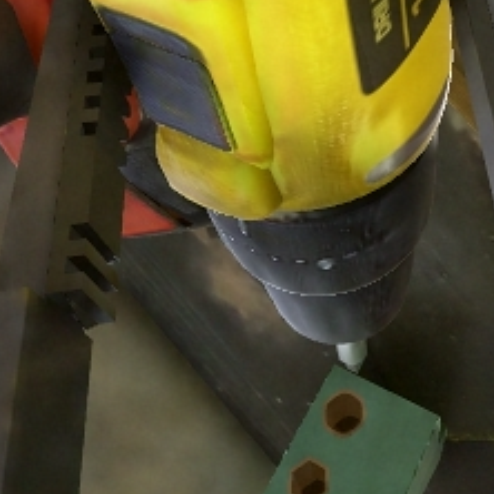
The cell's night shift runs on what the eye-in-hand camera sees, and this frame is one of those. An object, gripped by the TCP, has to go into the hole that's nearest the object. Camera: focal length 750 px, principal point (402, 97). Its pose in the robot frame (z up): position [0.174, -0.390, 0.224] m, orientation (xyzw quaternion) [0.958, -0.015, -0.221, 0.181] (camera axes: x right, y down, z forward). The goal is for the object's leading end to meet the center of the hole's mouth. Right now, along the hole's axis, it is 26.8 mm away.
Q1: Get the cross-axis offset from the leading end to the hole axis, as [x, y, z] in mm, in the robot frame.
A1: [-3.4, -2.7, 7.5]

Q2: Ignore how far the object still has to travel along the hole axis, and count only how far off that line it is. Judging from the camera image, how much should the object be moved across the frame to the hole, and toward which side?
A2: 7.4 mm toward the left

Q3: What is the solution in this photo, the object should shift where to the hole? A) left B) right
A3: A

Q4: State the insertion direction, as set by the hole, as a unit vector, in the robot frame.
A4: [-0.29, -0.85, -0.43]

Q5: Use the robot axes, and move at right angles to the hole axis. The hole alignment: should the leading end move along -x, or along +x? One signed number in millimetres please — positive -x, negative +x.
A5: 3.4

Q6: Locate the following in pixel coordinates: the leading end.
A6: (356, 370)

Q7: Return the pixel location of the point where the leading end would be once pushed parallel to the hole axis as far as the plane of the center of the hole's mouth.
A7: (360, 395)

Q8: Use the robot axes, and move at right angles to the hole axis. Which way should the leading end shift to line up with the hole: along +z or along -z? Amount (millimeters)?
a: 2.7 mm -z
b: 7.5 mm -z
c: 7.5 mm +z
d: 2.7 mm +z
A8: c

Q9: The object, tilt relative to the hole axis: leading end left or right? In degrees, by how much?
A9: 0 degrees

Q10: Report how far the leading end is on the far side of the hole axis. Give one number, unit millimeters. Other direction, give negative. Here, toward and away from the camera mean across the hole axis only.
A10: 4.6

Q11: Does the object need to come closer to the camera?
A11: Yes.

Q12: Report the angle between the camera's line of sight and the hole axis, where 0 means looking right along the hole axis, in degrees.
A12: 17

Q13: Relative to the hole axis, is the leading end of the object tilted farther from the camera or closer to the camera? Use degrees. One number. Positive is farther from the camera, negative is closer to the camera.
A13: 0

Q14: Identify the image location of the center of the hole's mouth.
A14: (343, 413)
